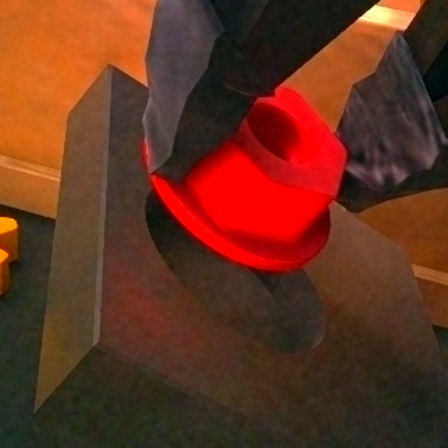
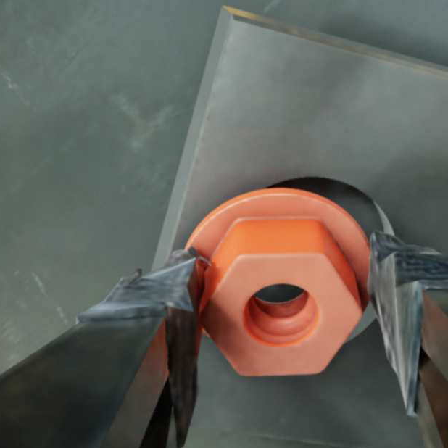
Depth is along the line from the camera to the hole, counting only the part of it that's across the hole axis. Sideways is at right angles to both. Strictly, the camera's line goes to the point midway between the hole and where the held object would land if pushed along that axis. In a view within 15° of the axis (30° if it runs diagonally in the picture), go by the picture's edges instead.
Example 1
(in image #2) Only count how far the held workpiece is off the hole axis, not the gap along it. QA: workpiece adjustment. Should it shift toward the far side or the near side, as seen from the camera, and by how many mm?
Far side, 7.4 mm
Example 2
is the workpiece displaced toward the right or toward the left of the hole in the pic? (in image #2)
toward the left
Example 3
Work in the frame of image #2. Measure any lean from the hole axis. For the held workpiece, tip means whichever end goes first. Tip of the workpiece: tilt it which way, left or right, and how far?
11° to the left
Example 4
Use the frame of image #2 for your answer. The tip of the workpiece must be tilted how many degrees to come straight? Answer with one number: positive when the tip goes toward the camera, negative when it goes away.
-4°
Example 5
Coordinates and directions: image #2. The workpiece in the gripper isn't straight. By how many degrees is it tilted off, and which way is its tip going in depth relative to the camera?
4°, tip toward the camera
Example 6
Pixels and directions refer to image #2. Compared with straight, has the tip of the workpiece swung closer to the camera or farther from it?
closer
